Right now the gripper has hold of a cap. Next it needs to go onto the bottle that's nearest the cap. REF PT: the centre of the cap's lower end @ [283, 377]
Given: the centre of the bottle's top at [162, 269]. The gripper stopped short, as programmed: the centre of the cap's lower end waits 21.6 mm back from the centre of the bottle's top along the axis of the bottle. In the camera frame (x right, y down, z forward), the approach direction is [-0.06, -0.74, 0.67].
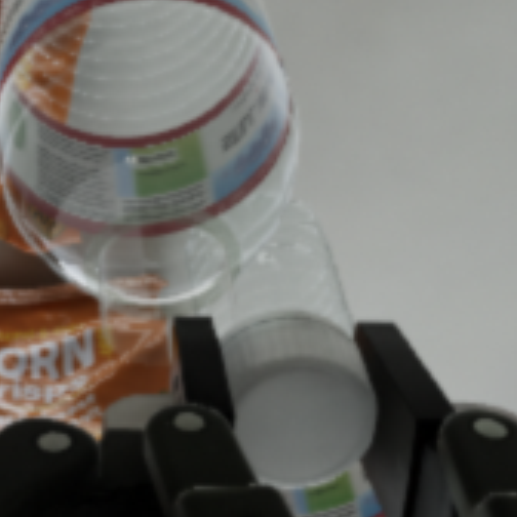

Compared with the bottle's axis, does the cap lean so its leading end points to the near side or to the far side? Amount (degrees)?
far side, 19°
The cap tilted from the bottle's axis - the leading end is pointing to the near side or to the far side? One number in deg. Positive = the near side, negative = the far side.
-19
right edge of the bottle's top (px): [241, 254]
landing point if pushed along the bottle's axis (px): [262, 289]
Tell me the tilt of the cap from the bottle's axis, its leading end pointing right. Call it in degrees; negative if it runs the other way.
1
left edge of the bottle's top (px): [85, 283]
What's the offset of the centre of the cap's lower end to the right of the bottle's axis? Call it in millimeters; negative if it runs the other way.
17.9
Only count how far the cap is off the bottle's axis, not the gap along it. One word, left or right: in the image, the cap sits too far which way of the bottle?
right
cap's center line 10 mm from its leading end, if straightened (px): [293, 424]
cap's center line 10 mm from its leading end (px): [291, 411]
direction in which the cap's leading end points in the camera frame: [0.02, -0.50, 0.87]
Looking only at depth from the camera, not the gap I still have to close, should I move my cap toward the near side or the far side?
Toward the near side.
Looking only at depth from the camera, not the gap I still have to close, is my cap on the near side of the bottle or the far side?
It's on the far side.
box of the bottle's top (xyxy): [84, 211, 241, 320]
